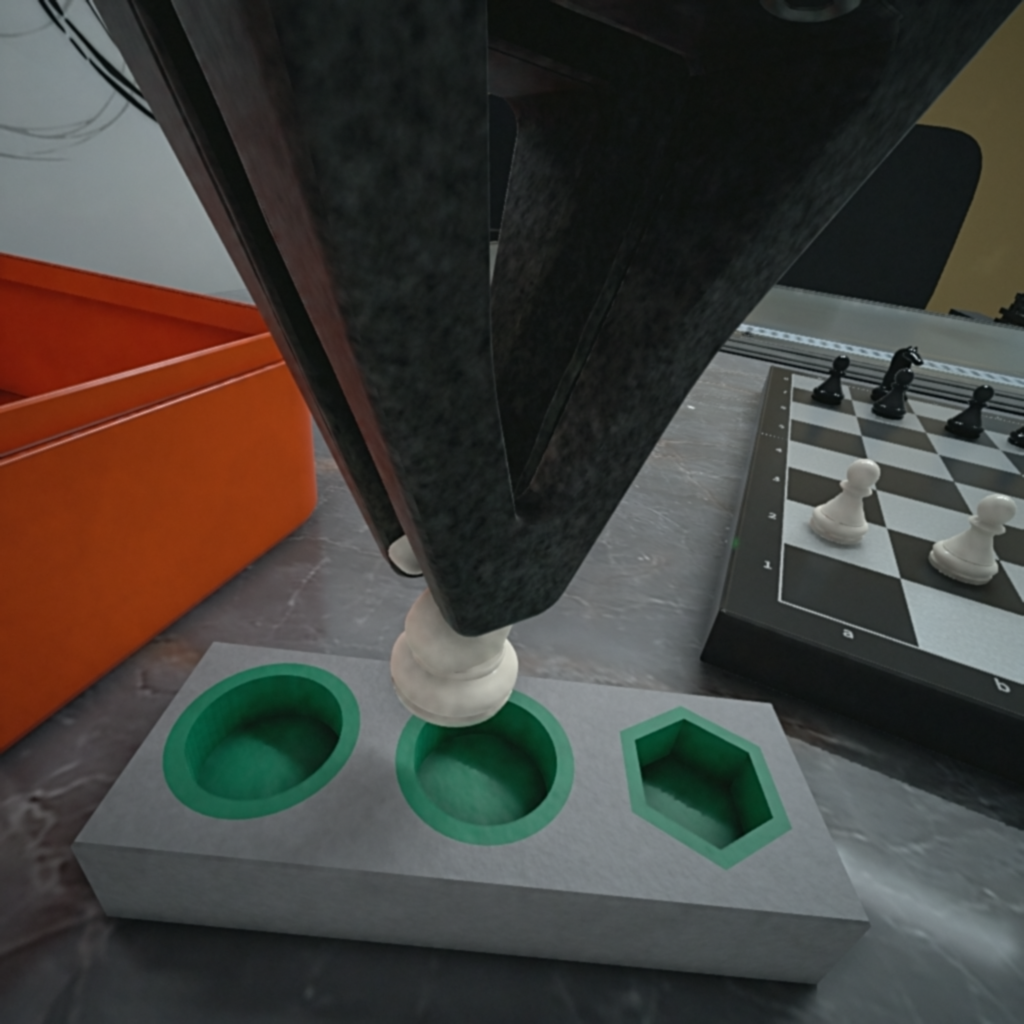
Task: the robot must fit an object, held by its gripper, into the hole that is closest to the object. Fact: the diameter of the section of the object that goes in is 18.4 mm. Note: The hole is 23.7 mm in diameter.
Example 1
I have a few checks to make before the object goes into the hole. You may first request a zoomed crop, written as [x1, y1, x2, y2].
[330, 500, 710, 880]
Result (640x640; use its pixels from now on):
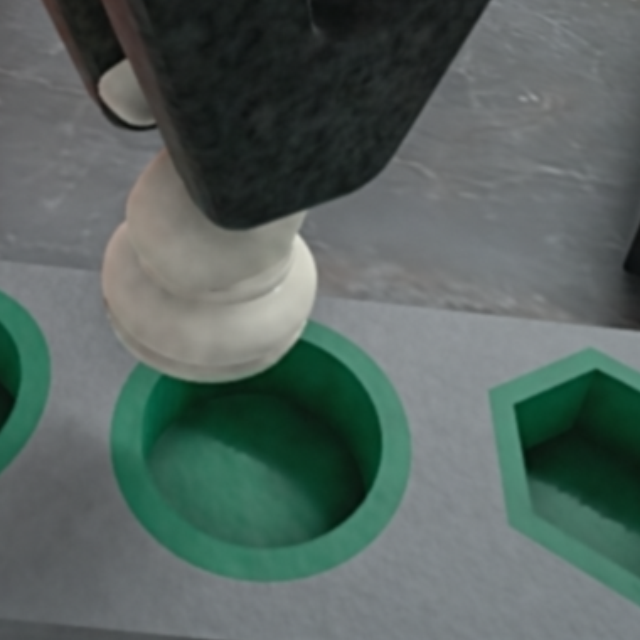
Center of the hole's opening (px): [263, 427]
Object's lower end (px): [205, 306]
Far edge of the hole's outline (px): [271, 331]
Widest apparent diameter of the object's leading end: 202 px
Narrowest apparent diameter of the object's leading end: 151 px
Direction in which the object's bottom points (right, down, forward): [-0.17, 0.87, 0.47]
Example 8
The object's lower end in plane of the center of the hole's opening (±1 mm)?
No
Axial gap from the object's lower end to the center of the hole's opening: 16.6 mm
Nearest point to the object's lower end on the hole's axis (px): [280, 310]
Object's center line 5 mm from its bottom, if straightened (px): [209, 265]
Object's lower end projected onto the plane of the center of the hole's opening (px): [195, 424]
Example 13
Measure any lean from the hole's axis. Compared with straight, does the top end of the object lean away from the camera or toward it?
away
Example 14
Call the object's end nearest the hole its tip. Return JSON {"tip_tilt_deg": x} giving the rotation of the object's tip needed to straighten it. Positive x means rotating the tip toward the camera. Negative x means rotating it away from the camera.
{"tip_tilt_deg": -2.8}
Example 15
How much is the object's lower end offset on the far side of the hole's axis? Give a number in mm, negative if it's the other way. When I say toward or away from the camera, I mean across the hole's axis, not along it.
-0.4
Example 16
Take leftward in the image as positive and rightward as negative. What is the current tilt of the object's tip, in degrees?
3.0°
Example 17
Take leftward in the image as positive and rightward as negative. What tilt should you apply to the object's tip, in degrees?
-3.0°
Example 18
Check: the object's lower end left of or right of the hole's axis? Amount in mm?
Left, 6.6 mm
